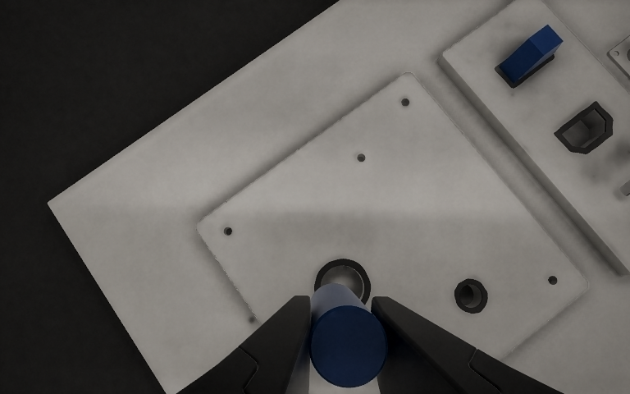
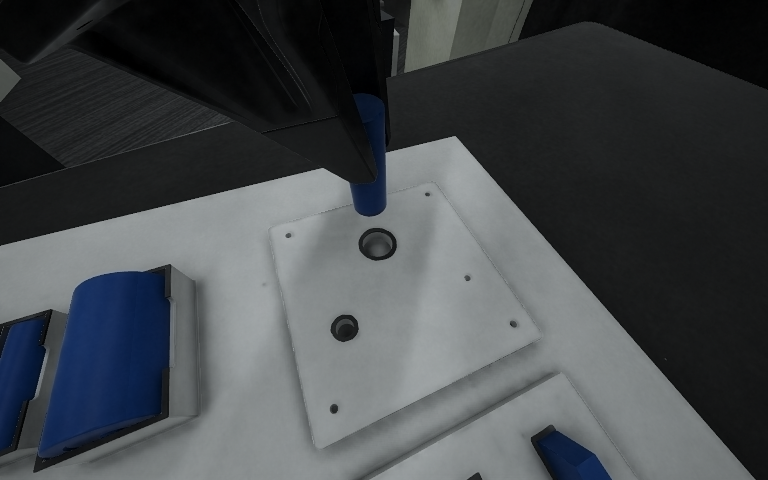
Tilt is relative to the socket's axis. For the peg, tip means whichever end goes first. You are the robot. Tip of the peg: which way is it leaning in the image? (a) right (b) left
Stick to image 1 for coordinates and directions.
b

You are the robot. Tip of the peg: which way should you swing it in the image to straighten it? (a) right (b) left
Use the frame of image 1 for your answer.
a

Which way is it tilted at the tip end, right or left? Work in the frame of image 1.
left

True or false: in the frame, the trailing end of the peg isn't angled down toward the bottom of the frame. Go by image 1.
False

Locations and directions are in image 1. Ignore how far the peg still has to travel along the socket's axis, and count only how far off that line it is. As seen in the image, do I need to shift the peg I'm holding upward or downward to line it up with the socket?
upward

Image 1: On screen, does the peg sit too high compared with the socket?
No

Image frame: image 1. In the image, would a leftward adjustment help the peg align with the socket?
No
